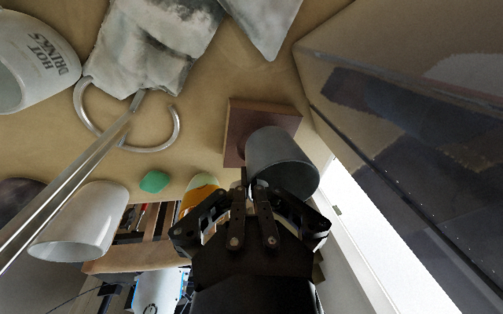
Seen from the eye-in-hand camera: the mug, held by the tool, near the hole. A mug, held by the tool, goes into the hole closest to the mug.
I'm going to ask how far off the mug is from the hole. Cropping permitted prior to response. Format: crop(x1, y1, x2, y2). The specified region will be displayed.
crop(200, 60, 330, 190)
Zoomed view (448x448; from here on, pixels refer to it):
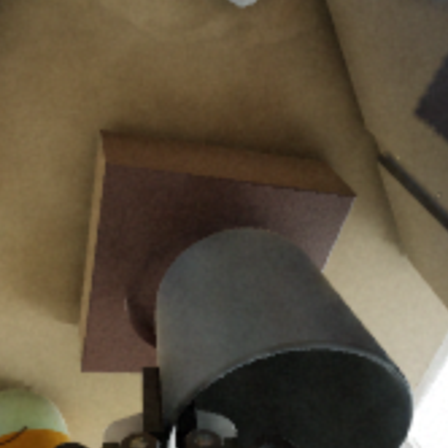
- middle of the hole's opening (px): (206,297)
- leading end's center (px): (236,301)
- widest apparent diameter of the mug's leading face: 164 px
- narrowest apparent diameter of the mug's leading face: 131 px
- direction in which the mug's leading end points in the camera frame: [-0.11, -0.60, 0.79]
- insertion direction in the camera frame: [-0.17, -0.65, 0.74]
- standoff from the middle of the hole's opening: 21.5 mm
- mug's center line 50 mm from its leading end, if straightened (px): (267,375)
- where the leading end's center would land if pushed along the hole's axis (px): (226,276)
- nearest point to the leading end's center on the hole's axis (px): (215,323)

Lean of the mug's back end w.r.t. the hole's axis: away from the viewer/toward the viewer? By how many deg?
toward, 5 deg

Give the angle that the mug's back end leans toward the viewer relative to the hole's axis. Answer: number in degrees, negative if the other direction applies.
5

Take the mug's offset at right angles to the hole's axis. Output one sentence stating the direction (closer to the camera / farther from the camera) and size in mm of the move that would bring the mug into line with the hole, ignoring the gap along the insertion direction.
Move it 8.3 mm farther from the camera.

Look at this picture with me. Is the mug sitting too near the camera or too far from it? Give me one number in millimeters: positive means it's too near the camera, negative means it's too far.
+8.3 mm
